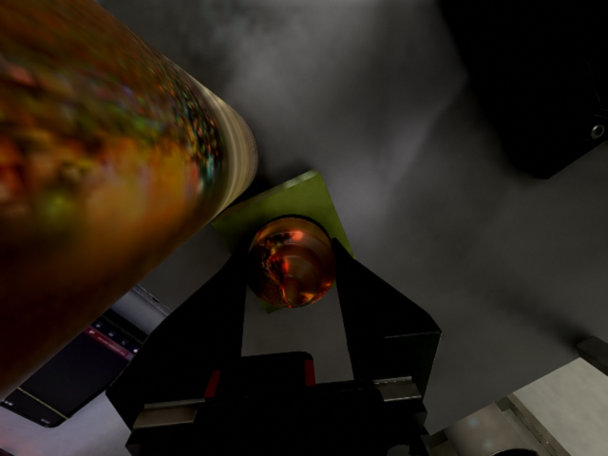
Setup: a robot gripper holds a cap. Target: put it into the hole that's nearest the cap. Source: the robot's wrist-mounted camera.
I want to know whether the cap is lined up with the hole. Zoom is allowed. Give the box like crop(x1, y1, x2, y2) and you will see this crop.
crop(210, 170, 390, 350)
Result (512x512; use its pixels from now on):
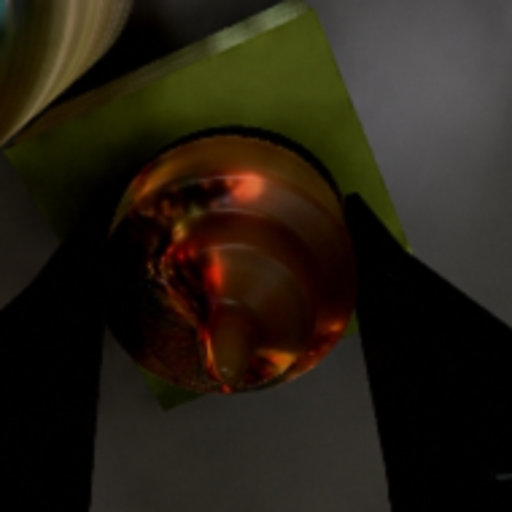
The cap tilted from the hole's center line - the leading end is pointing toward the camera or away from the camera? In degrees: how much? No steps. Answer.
toward, 3°
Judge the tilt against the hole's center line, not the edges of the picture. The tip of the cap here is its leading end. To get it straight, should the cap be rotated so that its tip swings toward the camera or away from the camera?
Away from the camera
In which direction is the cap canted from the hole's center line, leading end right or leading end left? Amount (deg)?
right, 1°
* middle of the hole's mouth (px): (234, 237)
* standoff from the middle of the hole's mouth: 5 mm
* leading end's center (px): (230, 244)
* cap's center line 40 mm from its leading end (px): (228, 351)
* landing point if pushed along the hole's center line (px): (230, 236)
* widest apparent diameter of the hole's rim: 231 px
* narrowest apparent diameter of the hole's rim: 210 px
